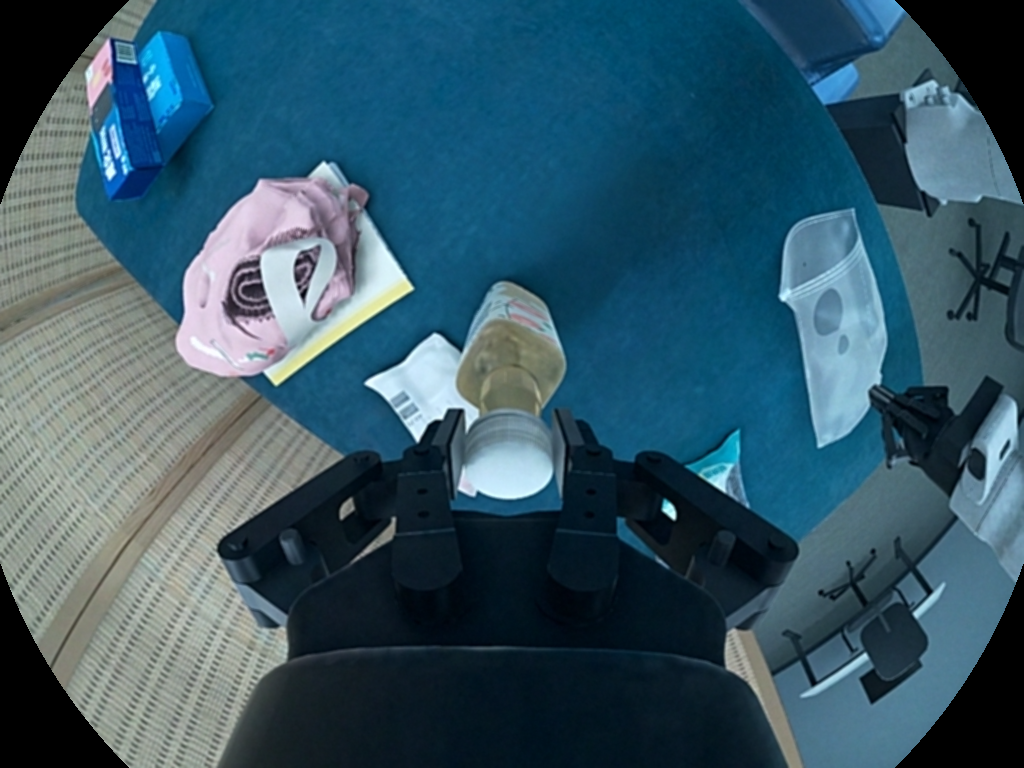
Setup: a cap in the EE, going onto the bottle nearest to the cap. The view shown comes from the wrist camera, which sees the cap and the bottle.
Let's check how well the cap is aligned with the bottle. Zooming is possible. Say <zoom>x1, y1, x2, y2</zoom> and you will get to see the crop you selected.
<zoom>450, 350, 600, 500</zoom>
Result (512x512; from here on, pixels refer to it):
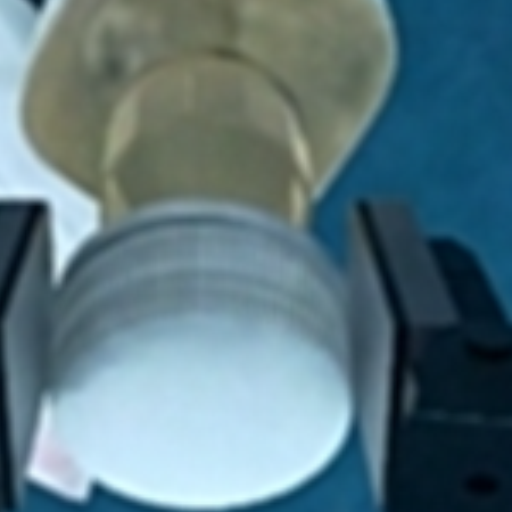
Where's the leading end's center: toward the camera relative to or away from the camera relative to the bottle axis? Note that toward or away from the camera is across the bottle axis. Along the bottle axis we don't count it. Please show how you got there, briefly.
Leading end at [200, 311], bottle at [205, 210]
Gap along the axis ≈ 28.8 mm
Pushed straight on, it lands at [201, 201]
Its miss has a component of 8.7 px toward the camera
Scale that way ≈ 5.85 px/mm
Offset = 8.7 / 5.85 = 1.5 mm
Answer: Toward
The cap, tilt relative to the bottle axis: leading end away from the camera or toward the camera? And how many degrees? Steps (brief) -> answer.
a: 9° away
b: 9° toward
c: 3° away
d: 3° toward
If it were straight, the cap would be seen about 35° from end-on
It's seen about 44° from end-on
Its tail end leans 44 - 35 = 9° away from the camera, so its leading end points toward the camera
Answer: b
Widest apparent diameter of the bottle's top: 215 px
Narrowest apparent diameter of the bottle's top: 186 px
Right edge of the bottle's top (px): [313, 210]
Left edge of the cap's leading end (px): [53, 310]
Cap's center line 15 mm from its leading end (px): [200, 398]
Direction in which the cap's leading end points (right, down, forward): [0.00, -0.58, 0.82]
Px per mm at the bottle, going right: 6.7
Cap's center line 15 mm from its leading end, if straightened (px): [200, 383]
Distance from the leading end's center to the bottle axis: 1.6 mm
